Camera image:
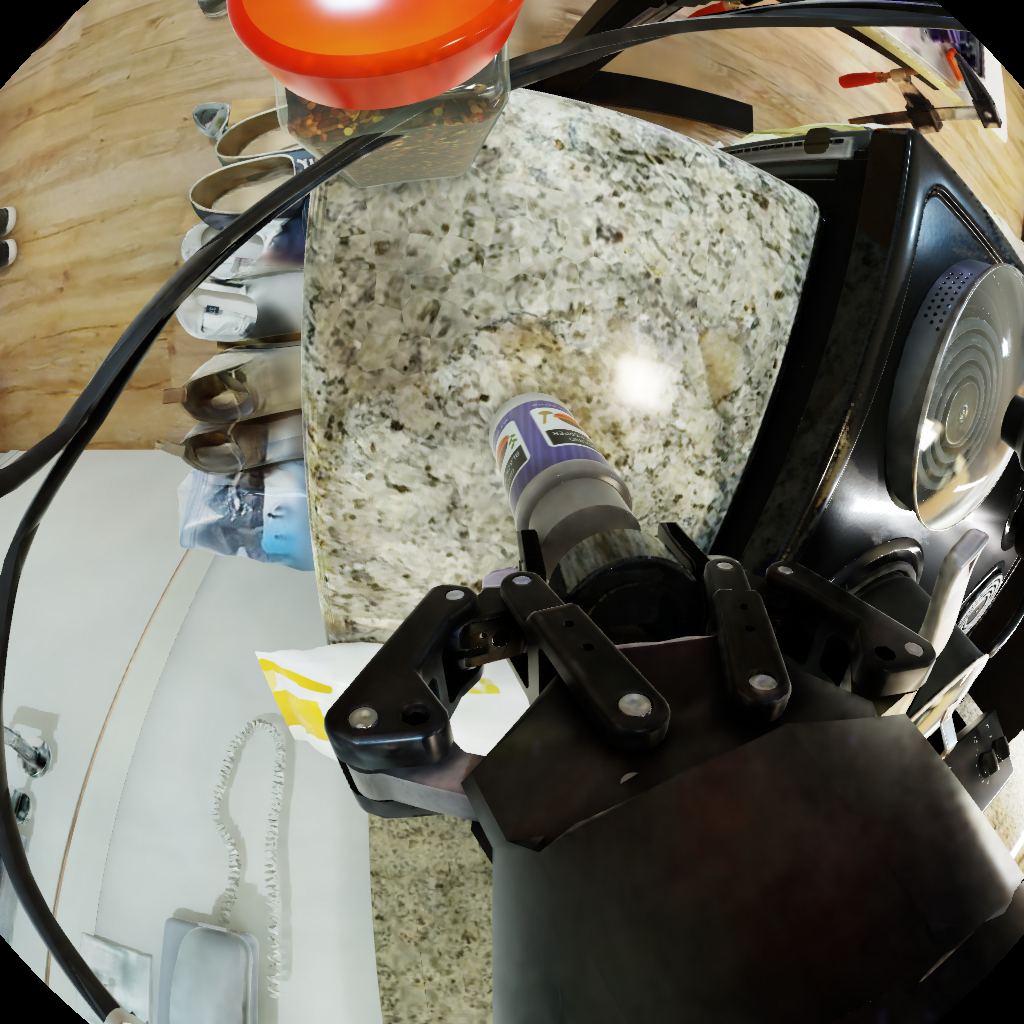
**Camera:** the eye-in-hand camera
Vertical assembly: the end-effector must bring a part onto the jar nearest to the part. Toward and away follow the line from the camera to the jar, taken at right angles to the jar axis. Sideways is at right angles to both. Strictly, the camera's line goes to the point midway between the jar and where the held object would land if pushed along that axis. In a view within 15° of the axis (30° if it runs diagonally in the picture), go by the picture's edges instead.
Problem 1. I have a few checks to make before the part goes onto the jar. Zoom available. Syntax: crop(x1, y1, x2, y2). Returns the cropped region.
crop(480, 450, 730, 700)
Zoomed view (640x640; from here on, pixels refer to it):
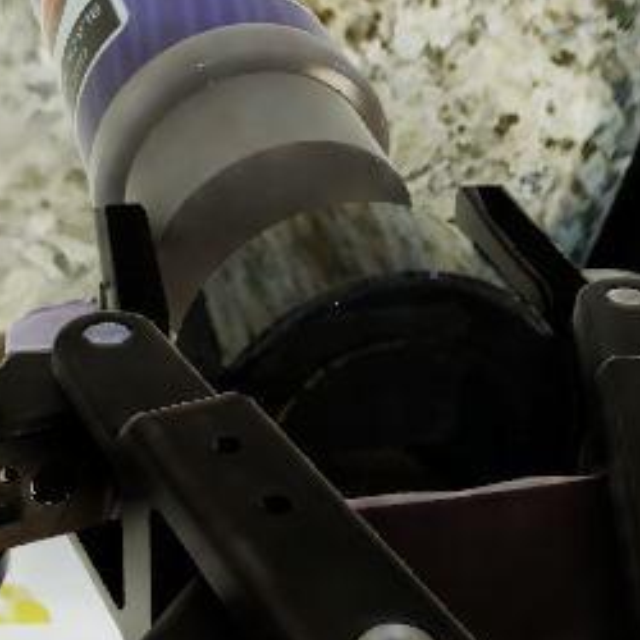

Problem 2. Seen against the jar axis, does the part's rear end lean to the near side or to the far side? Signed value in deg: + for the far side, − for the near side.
-16.9
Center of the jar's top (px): (287, 259)
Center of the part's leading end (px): (347, 369)
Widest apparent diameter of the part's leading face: 357 px
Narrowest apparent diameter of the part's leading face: 300 px
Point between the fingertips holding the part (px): (298, 251)
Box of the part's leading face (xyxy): [169, 201, 513, 515]
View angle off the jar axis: 43.0°
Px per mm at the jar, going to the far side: 5.3
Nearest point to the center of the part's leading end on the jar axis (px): (342, 371)
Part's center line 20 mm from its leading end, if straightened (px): (404, 487)
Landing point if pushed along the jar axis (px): (291, 257)
